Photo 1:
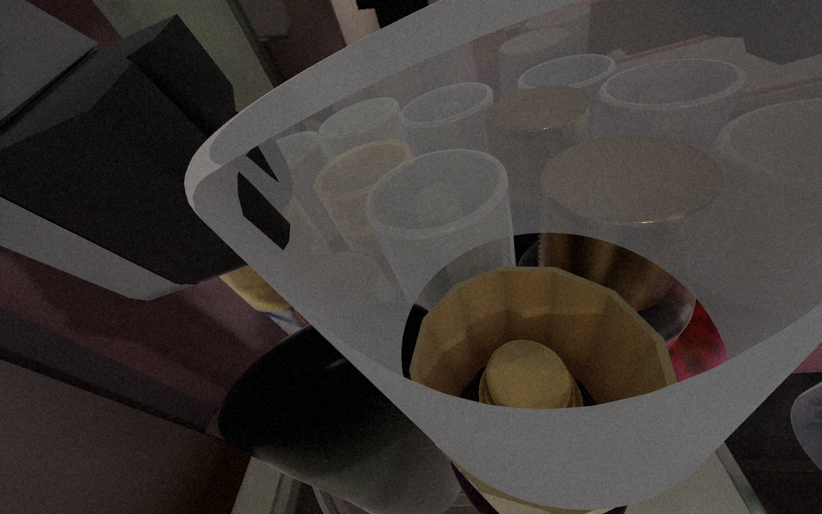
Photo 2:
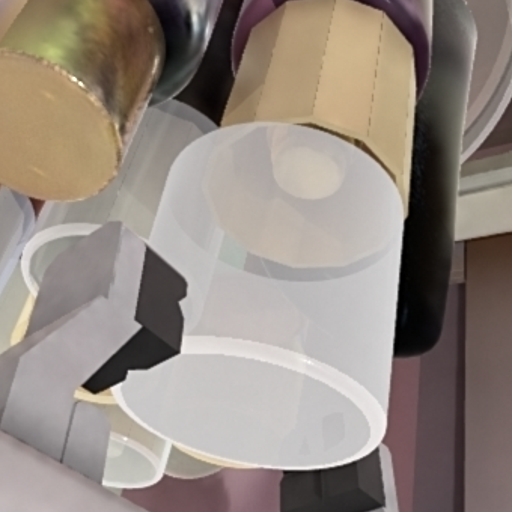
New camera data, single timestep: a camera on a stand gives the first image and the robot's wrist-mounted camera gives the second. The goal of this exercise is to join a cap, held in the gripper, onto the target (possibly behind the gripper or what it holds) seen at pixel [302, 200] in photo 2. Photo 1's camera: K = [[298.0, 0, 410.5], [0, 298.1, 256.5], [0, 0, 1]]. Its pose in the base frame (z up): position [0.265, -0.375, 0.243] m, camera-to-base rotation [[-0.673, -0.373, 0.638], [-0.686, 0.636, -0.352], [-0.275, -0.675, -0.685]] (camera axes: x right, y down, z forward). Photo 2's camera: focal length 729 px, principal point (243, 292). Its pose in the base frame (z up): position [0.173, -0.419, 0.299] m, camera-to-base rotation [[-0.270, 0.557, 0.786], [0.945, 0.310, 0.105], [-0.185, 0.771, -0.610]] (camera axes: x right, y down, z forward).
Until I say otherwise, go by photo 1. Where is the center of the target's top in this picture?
(526, 355)
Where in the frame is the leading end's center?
(532, 328)
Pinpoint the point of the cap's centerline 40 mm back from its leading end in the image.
(490, 88)
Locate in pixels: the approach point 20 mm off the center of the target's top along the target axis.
(524, 287)
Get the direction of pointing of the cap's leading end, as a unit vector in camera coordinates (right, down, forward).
[0.35, 0.69, 0.64]
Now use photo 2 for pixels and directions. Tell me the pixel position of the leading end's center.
(282, 211)
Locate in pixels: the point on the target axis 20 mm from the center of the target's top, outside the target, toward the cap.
(288, 273)
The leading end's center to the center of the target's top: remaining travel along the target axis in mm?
3.8 mm
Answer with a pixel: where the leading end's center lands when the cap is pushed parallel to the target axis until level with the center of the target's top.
(285, 198)
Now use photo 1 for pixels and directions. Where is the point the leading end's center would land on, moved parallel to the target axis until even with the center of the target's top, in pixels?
(531, 338)
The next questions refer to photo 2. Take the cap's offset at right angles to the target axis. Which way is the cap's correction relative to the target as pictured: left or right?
Right
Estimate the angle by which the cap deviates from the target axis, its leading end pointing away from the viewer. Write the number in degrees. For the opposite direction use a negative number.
-5
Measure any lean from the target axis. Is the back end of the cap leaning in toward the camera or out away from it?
away
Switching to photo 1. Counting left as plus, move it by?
1.0 mm
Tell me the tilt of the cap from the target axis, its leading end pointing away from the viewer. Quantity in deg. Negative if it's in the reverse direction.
-1
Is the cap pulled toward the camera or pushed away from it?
pushed
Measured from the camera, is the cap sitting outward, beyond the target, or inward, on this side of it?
Outward
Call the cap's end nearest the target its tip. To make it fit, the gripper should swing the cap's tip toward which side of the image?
Left
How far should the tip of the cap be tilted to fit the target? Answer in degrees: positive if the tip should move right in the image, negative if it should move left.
-5°
